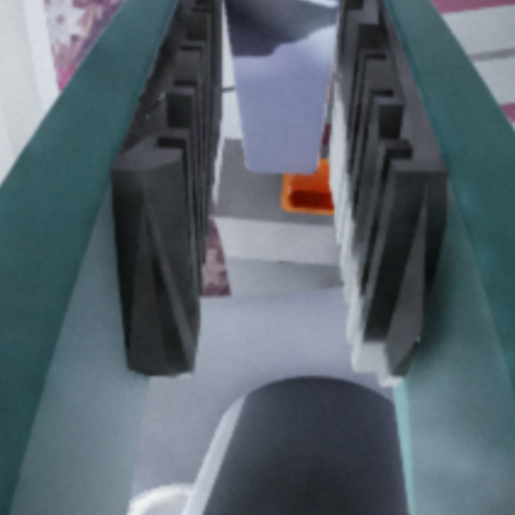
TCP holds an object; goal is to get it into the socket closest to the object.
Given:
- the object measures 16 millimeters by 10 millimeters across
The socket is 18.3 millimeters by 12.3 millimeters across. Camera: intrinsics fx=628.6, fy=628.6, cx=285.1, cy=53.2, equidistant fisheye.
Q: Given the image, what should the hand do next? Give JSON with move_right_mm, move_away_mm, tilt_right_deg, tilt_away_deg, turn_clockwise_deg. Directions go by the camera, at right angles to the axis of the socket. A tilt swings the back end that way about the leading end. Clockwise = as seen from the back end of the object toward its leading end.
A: {"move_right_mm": 11.2, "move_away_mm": -0.6, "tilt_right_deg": 1, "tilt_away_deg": 0, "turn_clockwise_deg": 2}
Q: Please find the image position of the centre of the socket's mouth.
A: (326, 186)
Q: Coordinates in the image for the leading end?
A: (282, 154)
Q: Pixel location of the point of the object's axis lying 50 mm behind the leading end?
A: (283, 34)
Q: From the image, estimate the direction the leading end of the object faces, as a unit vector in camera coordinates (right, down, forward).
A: [0.00, 0.51, 0.86]
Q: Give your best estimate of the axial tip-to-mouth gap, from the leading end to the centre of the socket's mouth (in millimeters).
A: 16 mm
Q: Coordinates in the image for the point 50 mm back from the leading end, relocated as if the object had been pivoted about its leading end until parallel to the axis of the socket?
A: (286, 33)
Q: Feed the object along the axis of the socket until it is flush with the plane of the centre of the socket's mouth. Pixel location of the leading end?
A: (282, 178)
